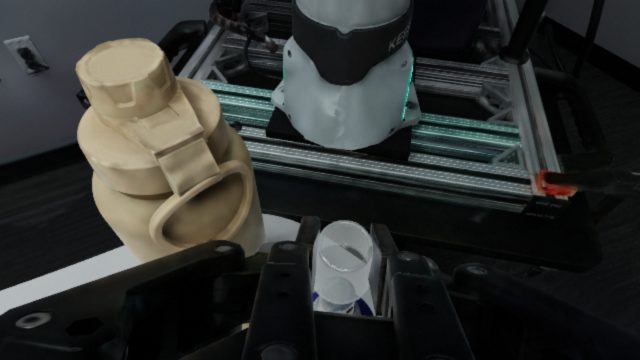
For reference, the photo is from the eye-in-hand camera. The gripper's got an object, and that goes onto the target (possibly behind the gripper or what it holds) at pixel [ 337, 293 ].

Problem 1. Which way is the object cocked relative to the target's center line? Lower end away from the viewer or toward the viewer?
away
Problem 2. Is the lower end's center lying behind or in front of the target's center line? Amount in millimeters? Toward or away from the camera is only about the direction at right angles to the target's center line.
behind, 1.9 mm
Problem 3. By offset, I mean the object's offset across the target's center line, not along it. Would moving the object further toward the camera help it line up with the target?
Yes
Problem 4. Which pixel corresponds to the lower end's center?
(340, 272)
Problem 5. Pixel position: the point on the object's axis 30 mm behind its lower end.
(344, 247)
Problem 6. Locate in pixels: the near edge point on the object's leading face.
(336, 304)
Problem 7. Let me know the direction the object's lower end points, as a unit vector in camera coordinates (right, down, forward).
[-0.01, 0.52, 0.85]
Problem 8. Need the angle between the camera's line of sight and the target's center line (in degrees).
22 degrees
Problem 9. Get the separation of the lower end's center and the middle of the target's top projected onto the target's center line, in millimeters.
18.3 mm
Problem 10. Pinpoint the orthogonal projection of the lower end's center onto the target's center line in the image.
(339, 276)
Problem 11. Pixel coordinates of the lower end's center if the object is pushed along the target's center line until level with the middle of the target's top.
(338, 289)
